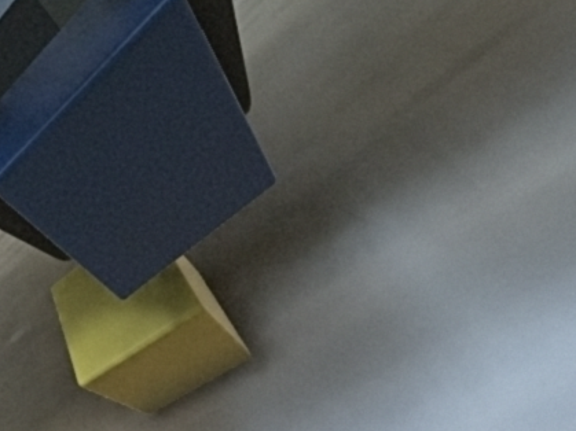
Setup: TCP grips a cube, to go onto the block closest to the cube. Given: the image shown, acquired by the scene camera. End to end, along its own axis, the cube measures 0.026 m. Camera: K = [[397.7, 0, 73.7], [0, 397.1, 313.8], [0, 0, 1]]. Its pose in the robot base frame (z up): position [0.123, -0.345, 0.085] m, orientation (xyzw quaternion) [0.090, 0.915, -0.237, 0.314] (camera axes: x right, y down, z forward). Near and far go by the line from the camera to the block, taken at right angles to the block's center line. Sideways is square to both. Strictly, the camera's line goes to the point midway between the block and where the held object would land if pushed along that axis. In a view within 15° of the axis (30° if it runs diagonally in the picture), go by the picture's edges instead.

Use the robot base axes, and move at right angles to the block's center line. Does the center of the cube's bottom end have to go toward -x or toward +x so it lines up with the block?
+x

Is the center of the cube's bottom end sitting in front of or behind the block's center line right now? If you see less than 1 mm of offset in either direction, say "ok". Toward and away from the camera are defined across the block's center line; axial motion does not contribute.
in front

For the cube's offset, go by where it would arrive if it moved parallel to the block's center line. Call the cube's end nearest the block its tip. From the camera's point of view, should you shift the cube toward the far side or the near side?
The far side

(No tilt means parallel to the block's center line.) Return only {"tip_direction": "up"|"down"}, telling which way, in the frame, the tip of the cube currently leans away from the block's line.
{"tip_direction": "down"}

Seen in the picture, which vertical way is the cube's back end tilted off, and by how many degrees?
Up, 2°

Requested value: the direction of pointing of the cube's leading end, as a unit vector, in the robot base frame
[-0.04, 0.13, -0.99]

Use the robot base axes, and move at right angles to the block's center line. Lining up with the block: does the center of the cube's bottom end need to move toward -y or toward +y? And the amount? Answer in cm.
0.37 cm +y

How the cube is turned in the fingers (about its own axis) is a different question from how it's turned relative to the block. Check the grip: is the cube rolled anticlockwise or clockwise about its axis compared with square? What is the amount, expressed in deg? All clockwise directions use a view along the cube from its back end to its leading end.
1° anticlockwise

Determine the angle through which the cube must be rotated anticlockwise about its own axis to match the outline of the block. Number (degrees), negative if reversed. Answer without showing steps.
-3

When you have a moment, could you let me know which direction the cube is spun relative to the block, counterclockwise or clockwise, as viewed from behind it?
Counterclockwise

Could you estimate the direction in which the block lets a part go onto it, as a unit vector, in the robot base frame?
[0.00, 0.00, -1.00]

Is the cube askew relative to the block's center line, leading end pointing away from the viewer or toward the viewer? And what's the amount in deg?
8° toward

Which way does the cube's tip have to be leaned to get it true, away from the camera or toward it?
Away

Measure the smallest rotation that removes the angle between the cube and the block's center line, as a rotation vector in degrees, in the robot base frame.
[-7, -2, 0]
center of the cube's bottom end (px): [163, 207]
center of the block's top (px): [112, 295]
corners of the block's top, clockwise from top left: [48, 286], [144, 210], [203, 307], [76, 388]
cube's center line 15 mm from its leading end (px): [107, 137]
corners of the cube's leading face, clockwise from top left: [86, 224], [199, 124], [281, 182], [123, 304]
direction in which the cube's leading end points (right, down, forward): [0.65, 0.47, 0.60]
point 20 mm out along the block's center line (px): [44, 244]
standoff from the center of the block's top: 1.16 cm
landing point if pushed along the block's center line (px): [193, 244]
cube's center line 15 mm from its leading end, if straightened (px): [111, 143]
